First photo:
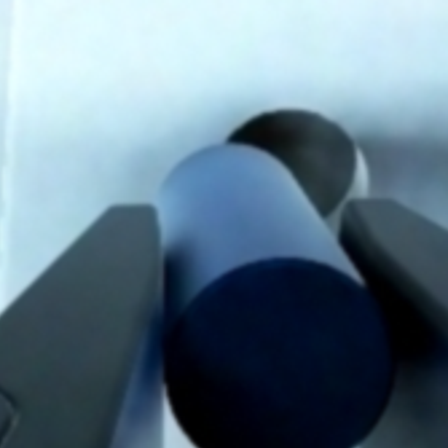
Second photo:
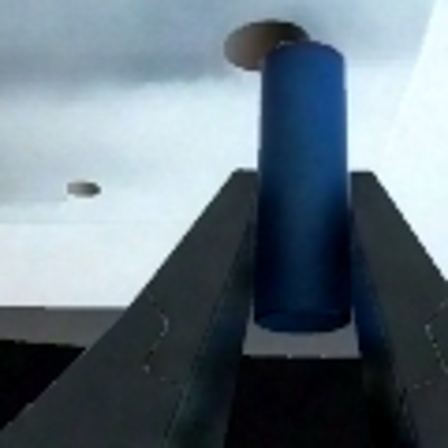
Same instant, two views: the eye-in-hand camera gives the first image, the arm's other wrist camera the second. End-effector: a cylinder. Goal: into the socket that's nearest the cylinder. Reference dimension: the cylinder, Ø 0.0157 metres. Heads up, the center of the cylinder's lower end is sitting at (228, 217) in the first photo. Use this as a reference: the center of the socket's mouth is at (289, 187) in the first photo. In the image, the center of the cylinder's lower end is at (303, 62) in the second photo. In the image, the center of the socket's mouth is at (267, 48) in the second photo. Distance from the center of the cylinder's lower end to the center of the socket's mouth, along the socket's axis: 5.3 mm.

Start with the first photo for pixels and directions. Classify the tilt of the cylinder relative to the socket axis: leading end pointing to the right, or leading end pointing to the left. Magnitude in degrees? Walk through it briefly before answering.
Leading end at (228, 217)
30 mm back along its center line: (255, 296)
If it were straight, that would be at (224, 309)
The difference has a component of 31.1 px to the right
At about 12.36 px/mm, that's 31.1 / 12.36 = 2.5 mm
Its rear end leans asin(2.5 / 30) = 5° that way, so its leading end points to the left
Answer: 5 degrees left
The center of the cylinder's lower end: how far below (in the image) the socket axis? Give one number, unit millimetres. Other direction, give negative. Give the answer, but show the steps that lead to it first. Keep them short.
Leading end at (228, 217), socket at (289, 187)
Gap along the axis ≈ 5.3 mm
Pushed straight in, it lands at (229, 205)
Its miss has a component of 19.2 px toward the bottom of the picture
Scale that way ≈ 9.08 px/mm
Offset = 19.2 / 9.08 = 2.1 mm
Answer: 2.1
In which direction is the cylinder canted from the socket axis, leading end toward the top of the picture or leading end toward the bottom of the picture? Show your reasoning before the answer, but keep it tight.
Leading end at (228, 217)
30 mm back along its center line: (255, 296)
If it were straight, that would be at (224, 309)
The difference has a component of 13.8 px toward the top of the picture
At about 11.73 px/mm, that's 13.8 / 11.73 = 1.2 mm
Its rear end leans asin(1.2 / 30) = 2° that way, so its leading end points toward the bottom of the picture
Answer: Down
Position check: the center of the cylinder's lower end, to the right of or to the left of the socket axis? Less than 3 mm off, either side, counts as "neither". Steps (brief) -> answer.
Leading end at (228, 217), socket at (289, 187)
Gap along the axis ≈ 5.3 mm
Pushed straight in, it lands at (229, 205)
Its miss has a component of 59.4 px to the left
Scale that way ≈ 9.32 px/mm
Offset = 59.4 / 9.32 = 6.4 mm
Answer: Left
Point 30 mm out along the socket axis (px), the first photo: (301, 267)
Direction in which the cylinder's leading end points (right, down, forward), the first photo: [0.03, -0.12, 0.99]
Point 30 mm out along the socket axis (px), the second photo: (278, 190)
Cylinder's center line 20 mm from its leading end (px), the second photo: (303, 160)
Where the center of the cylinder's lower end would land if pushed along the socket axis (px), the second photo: (300, 39)
